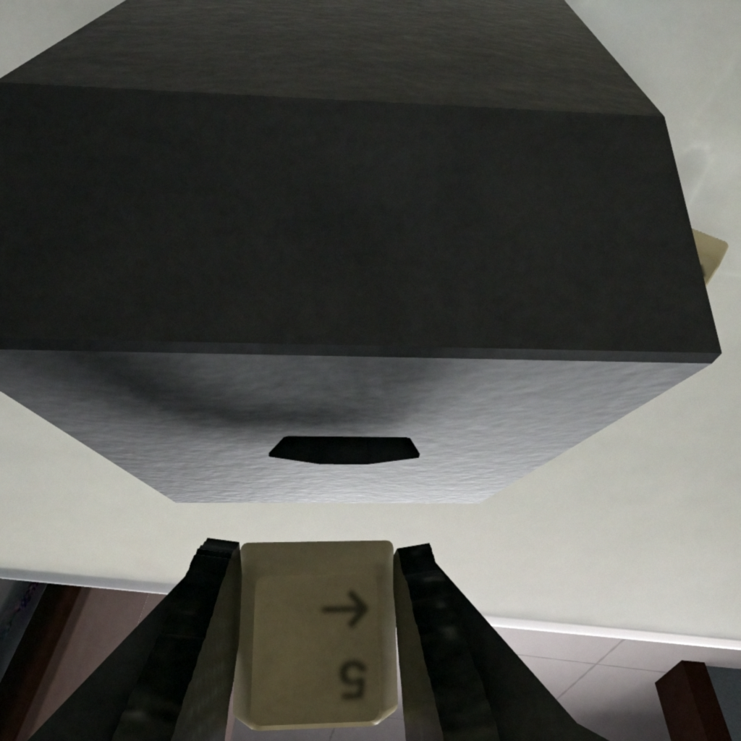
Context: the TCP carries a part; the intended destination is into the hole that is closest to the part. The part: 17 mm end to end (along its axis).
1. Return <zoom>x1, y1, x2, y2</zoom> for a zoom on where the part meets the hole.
<zoom>90, 321, 510, 741</zoom>
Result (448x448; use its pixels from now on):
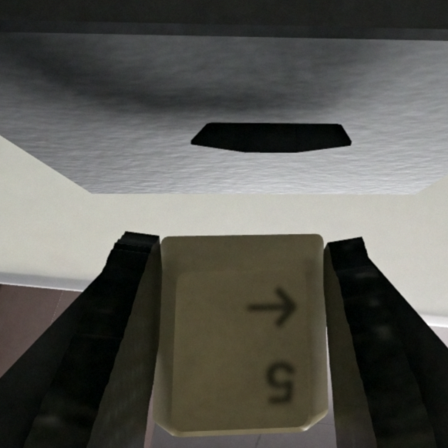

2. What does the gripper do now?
Swing the part's rear end 3 deg toward the viewer, pivoting on its leading end. Shift the part 3.0 mm to the right and 1.7 mm away from the viewer. Then push it straight in.
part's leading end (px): [242, 233]
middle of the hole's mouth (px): [272, 139]
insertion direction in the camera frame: [-0.01, -0.93, 0.36]
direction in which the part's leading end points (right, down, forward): [-0.02, -0.95, 0.32]
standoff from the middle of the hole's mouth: 10.2 mm
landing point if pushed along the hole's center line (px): [245, 135]
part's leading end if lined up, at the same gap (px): [271, 235]
